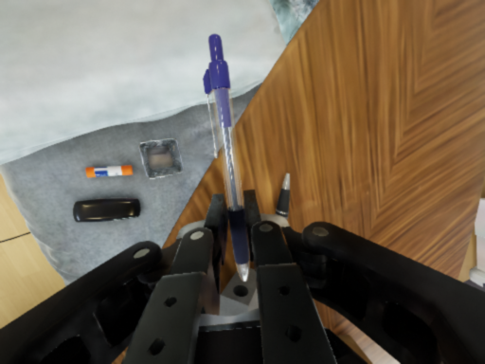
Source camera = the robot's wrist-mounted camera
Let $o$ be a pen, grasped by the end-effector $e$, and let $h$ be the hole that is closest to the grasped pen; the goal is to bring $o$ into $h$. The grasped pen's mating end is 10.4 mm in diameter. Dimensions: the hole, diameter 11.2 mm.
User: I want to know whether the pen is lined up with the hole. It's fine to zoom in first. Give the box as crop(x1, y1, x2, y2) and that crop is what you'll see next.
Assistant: crop(190, 220, 300, 330)
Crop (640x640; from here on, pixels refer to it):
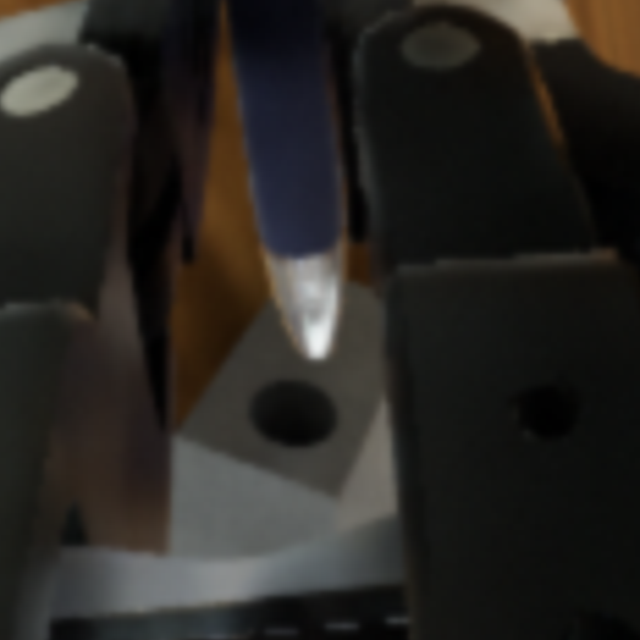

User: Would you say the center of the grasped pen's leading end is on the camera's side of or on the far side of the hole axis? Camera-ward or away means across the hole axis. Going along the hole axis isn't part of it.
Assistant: Camera's side

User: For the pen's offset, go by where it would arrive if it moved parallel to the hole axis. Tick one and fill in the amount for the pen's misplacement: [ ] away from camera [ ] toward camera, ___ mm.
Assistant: Toward camera, 2.5 mm

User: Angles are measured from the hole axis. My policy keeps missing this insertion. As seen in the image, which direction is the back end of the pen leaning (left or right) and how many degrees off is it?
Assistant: Left, 9.9 degrees

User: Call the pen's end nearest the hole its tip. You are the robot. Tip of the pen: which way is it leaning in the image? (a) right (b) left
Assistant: a
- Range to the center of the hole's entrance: 15.7 cm
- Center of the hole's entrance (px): [293, 412]

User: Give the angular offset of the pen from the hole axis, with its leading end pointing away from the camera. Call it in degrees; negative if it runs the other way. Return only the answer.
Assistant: 10.4

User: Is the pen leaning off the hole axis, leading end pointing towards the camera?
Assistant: No
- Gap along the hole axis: 11.3 mm
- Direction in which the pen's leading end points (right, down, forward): [0.10, 0.94, 0.33]
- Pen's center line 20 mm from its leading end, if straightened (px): [331, 192]
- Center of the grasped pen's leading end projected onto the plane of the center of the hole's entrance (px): [308, 429]
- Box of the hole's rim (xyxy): [248, 380, 338, 447]
